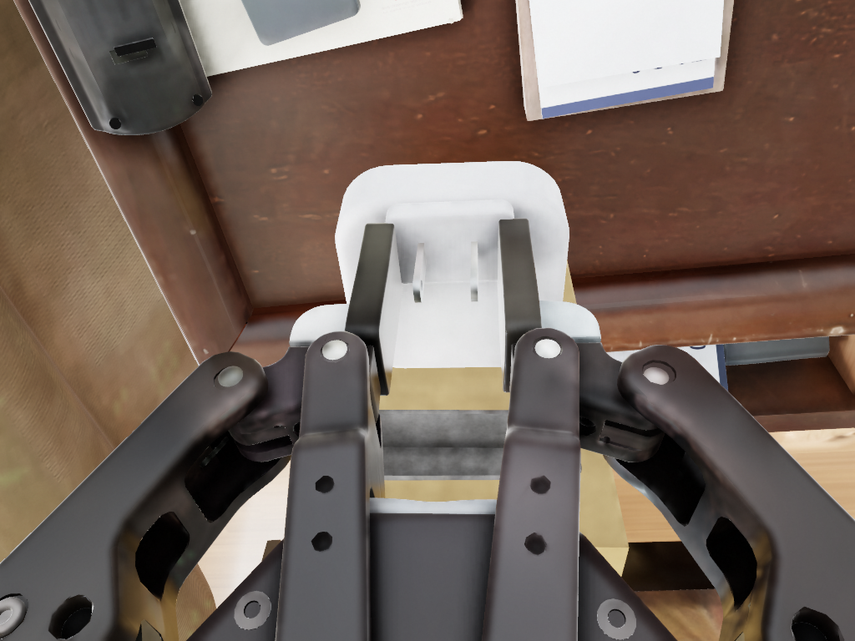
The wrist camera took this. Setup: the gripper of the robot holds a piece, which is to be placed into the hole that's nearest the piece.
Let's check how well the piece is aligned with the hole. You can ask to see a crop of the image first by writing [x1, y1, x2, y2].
[220, 201, 660, 641]
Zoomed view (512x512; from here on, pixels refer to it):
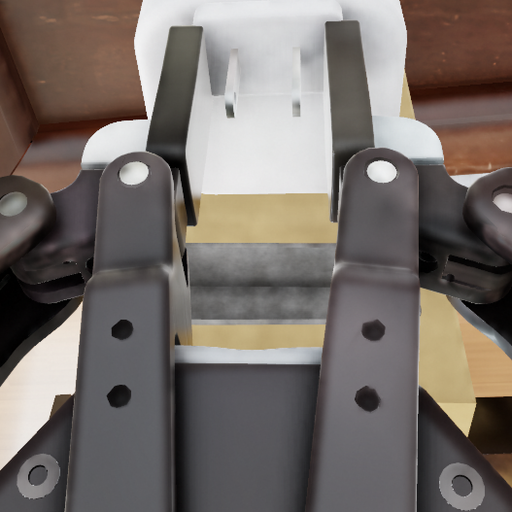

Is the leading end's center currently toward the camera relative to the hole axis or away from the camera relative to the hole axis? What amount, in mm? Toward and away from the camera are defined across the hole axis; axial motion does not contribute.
12.1 mm away

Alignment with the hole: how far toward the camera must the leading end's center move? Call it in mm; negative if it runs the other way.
+12.1

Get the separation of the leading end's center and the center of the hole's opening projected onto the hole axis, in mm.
32.5

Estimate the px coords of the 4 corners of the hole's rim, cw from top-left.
(175, 247), (395, 247), (406, 321), (163, 319)

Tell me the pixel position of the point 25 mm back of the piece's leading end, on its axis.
(271, 98)

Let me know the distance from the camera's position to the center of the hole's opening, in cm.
21.2 cm

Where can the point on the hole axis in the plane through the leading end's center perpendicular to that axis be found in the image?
(281, 198)

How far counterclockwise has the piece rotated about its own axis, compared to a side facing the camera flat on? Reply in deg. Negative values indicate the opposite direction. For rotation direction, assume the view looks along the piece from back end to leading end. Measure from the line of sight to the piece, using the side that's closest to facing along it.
-3

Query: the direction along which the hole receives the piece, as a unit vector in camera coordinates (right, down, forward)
[0.06, 0.78, 0.63]

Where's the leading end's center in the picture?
(274, 168)

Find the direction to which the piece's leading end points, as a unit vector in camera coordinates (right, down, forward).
[0.06, 0.71, 0.71]

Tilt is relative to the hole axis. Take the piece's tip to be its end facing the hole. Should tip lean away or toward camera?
toward

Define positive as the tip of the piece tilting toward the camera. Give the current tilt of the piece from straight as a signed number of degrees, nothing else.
-6

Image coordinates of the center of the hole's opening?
(283, 282)

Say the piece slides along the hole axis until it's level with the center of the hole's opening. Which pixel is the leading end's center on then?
(277, 250)

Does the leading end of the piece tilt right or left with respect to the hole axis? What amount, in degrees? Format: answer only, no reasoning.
0 deg
